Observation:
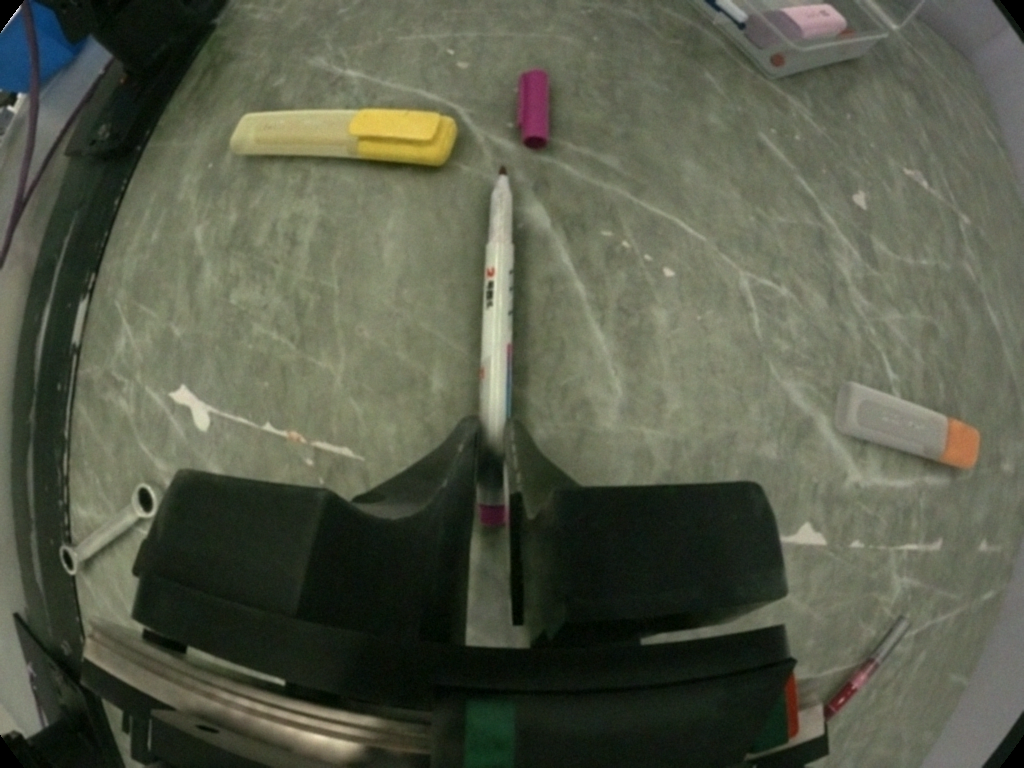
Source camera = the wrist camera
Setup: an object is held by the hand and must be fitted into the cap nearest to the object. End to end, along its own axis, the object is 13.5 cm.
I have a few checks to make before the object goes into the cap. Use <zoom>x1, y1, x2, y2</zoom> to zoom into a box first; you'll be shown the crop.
<zoom>410, 80, 570, 240</zoom>
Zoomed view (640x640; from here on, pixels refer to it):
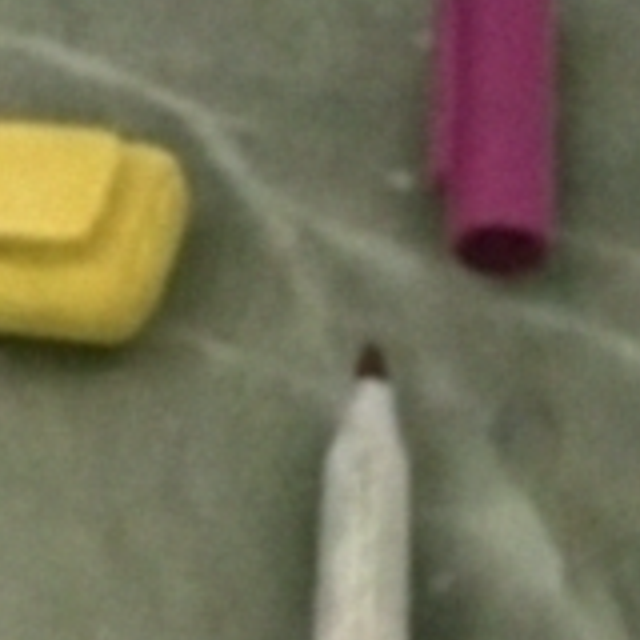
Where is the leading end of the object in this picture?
(372, 343)
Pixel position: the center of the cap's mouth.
(500, 250)
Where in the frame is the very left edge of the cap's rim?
(455, 249)
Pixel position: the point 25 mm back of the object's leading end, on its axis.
(363, 563)
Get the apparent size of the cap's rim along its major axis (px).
87 px
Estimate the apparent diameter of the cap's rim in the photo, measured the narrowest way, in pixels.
47 px
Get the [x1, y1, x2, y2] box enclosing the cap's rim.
[455, 226, 543, 274]
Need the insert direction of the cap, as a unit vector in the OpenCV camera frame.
[0.03, -1.00, 0.05]
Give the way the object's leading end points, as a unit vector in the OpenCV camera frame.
[0.03, -1.00, 0.06]
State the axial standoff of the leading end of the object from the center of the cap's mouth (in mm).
17 mm
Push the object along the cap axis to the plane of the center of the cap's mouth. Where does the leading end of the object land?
(378, 208)
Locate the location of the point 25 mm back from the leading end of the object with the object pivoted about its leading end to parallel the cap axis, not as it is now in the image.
(362, 565)
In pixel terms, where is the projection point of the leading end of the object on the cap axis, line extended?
(498, 383)
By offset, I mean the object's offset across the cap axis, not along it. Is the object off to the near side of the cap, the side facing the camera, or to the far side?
near
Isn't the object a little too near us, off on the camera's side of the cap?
Yes
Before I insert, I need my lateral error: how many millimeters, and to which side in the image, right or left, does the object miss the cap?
13 mm, left
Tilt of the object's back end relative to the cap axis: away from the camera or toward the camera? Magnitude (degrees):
toward, 1°
